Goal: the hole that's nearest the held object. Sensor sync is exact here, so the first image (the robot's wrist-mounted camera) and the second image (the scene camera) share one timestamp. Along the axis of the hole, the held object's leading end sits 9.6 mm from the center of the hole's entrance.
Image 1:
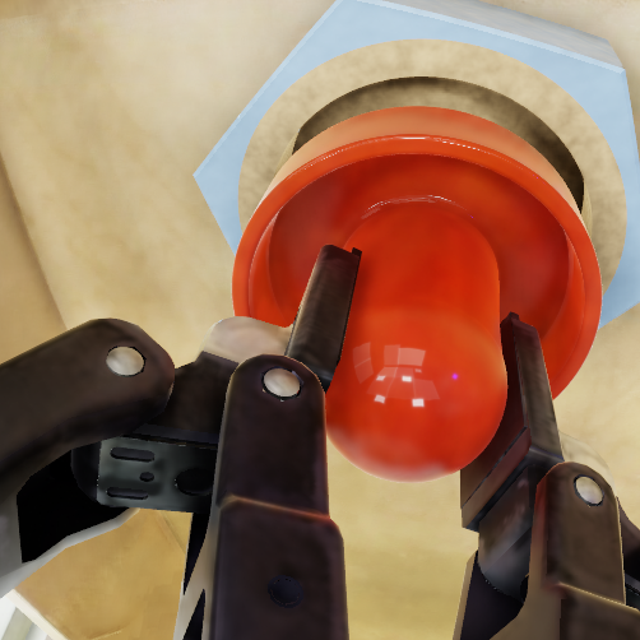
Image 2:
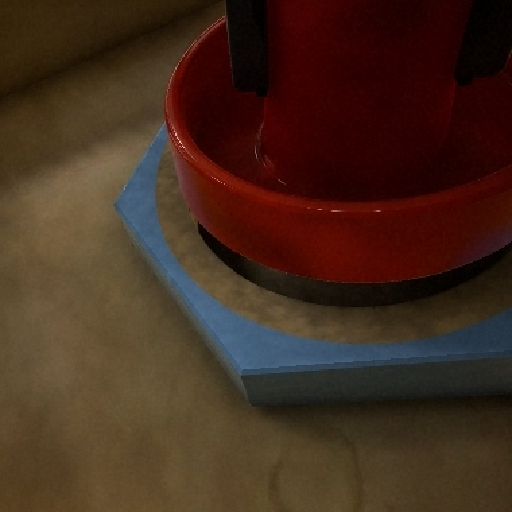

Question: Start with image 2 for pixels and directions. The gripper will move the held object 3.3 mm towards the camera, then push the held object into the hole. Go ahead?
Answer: No. That move goes the wrong way. Tilt the held object's rear end 7° towards the camera, pivoting on its leading end. Move the held object 3.3 mm away from the camera. Then slide it straight in.
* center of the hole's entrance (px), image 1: (427, 232)
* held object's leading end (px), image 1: (418, 267)
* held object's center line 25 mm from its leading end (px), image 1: (413, 333)
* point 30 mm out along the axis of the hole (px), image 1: (412, 315)
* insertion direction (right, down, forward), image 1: [0.13, -0.62, 0.77]
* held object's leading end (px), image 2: (348, 145)
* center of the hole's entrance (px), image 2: (345, 161)
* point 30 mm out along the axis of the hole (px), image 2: (352, 62)
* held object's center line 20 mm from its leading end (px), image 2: (356, 67)
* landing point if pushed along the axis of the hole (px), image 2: (346, 172)
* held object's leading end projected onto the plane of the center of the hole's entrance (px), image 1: (422, 243)
